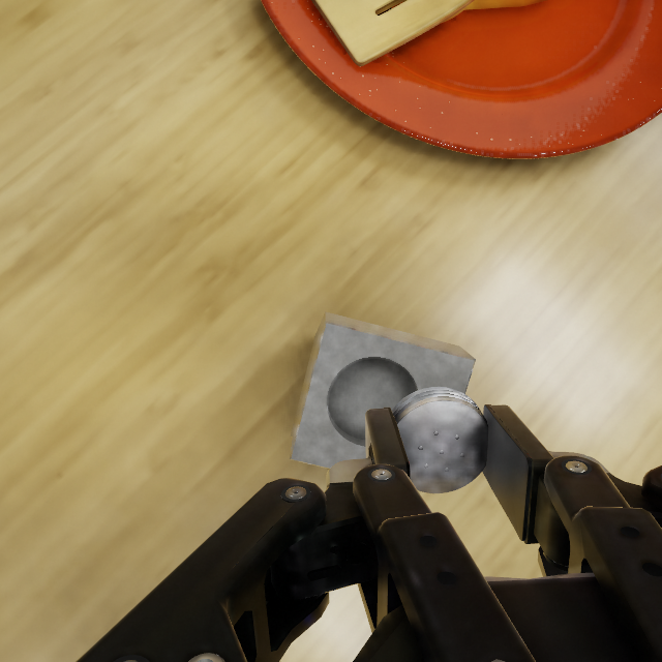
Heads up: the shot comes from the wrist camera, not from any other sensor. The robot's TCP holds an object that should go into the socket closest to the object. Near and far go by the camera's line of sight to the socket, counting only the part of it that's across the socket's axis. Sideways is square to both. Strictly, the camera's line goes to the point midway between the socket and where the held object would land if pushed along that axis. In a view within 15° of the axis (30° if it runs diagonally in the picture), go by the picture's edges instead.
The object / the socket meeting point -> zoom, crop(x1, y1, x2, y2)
crop(300, 290, 600, 590)
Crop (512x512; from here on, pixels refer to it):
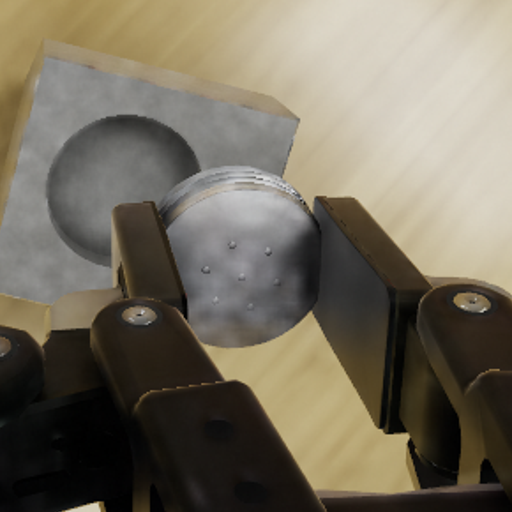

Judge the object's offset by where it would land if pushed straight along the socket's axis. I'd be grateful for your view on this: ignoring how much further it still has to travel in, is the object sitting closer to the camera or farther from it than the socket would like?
farther

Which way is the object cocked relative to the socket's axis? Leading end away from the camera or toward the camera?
toward

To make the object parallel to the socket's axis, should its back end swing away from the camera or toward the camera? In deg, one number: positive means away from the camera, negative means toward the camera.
-8

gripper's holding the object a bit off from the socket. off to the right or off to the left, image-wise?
to the right

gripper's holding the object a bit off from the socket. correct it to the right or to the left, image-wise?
to the left

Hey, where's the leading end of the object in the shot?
[229, 246]

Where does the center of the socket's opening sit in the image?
[124, 192]

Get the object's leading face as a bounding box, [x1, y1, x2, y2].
[142, 165, 315, 323]

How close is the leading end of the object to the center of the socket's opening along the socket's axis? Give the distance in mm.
31.4 mm

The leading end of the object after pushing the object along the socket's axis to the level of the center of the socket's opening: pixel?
[200, 194]

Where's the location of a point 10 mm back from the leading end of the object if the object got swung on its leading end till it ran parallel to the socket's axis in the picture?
[240, 267]

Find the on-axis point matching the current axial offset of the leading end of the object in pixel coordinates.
[140, 245]

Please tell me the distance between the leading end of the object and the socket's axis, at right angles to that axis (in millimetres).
15.6 mm
